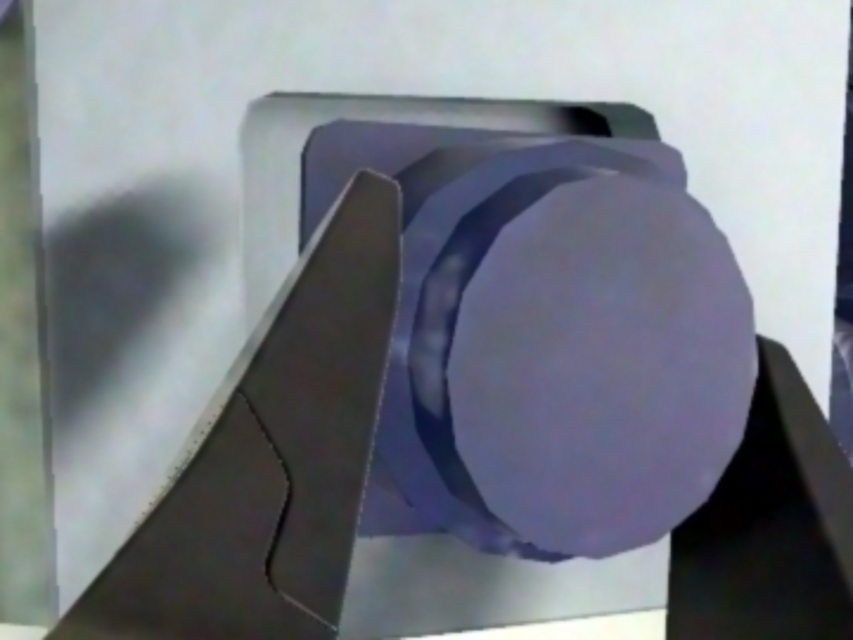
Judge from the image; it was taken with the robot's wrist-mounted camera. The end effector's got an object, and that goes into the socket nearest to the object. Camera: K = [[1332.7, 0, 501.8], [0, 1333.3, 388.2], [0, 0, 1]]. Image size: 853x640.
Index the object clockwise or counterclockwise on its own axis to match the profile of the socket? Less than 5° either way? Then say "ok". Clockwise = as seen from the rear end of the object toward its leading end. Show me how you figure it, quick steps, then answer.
Across its leading end, its midline runs from (482, 525) to (501, 131)
Matched to the socket, that would run from (490, 525) to (494, 130)
So it's rolled about 2° clockwise
Answer: ok

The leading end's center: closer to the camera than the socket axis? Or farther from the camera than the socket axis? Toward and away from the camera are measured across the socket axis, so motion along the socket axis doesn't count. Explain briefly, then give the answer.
Leading end at (492, 332), socket at (460, 320)
Gap along the axis ≈ 5.0 mm
Pushed straight in, it lands at (476, 327)
Its miss has a component of 18.0 px farther from the camera
Scale that way ≈ 8.41 px/mm
Offset = 18.0 / 8.41 = 2.1 mm
Answer: Farther

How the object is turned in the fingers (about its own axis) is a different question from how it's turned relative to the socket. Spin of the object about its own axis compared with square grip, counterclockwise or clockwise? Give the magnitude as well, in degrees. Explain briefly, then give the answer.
Across its leading end, its midline runs from (482, 525) to (501, 131)
Square in the fingers, that would run from (423, 518) to (560, 146)
So it's rolled about 19° counterclockwise
Answer: 19° counterclockwise

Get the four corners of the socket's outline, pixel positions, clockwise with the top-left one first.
(237, 89), (662, 104), (648, 514), (245, 549)

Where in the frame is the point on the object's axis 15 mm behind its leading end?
(547, 350)

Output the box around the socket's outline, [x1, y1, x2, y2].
[237, 89, 662, 549]

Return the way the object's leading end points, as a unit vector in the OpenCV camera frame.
[-0.37, -0.15, 0.92]
